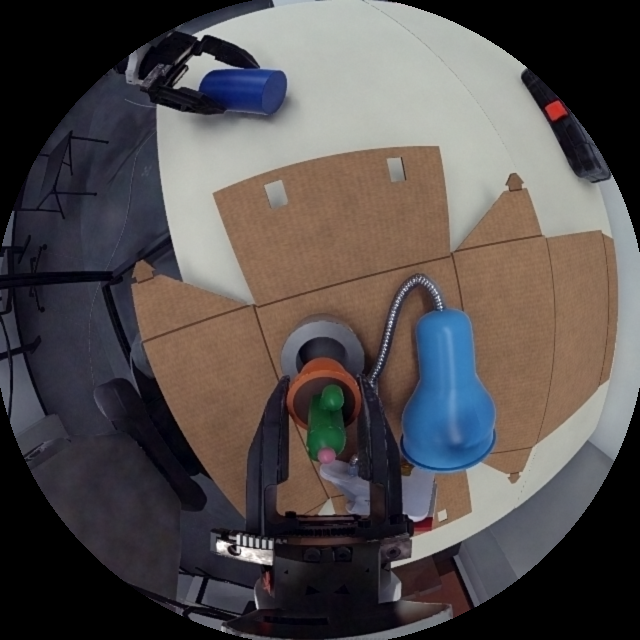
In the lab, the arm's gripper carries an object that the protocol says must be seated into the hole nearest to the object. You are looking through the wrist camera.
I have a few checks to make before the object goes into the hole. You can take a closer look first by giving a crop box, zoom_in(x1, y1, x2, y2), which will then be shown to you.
zoom_in(250, 320, 450, 520)
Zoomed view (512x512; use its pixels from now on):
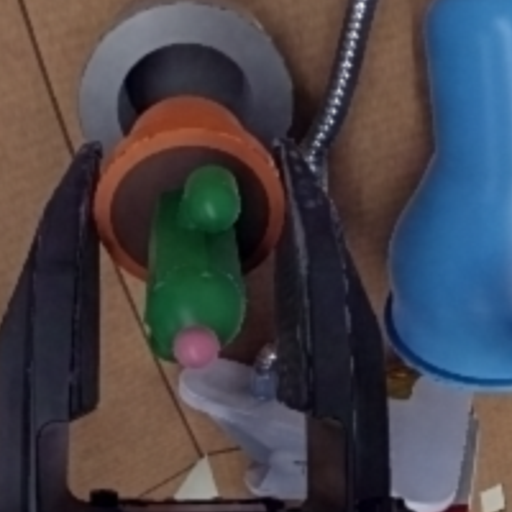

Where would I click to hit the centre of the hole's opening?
(185, 109)

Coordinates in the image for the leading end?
(187, 151)

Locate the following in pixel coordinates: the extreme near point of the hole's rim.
(183, 42)

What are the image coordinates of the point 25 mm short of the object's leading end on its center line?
(189, 206)

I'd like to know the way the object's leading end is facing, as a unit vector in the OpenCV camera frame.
[-0.01, -0.17, 0.99]

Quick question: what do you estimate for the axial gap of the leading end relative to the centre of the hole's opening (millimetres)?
23.8

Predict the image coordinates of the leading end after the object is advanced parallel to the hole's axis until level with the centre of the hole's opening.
(185, 115)

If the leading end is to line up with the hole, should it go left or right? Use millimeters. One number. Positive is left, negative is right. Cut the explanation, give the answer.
0.0

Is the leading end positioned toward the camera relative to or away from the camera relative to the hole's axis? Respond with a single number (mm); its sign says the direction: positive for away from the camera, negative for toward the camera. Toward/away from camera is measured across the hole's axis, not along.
1.6

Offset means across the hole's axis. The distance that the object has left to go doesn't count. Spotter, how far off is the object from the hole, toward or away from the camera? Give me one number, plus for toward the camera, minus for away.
-1.6 mm
